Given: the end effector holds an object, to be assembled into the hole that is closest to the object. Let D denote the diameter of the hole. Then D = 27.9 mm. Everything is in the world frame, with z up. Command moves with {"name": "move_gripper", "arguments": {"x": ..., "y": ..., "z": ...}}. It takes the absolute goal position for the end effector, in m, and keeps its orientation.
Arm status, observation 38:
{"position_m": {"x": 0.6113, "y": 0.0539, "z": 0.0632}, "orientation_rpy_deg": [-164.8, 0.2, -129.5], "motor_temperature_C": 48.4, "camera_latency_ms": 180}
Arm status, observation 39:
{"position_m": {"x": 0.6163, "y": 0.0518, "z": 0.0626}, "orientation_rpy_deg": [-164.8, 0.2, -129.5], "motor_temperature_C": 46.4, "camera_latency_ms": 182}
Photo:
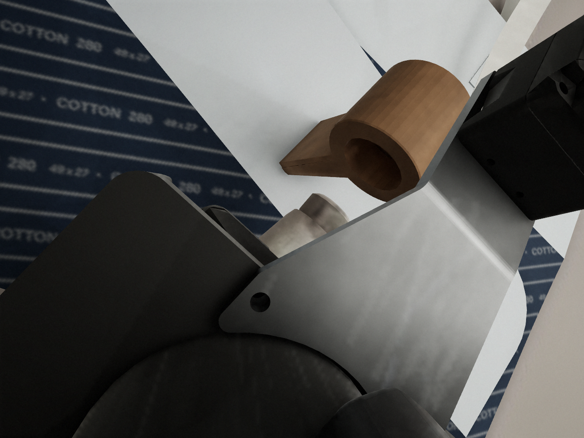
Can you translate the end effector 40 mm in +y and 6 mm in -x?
{"name": "move_gripper", "arguments": {"x": 0.6103, "y": 0.0918, "z": 0.0626}}
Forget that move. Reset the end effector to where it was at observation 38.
{"name": "move_gripper", "arguments": {"x": 0.6113, "y": 0.0539, "z": 0.0632}}
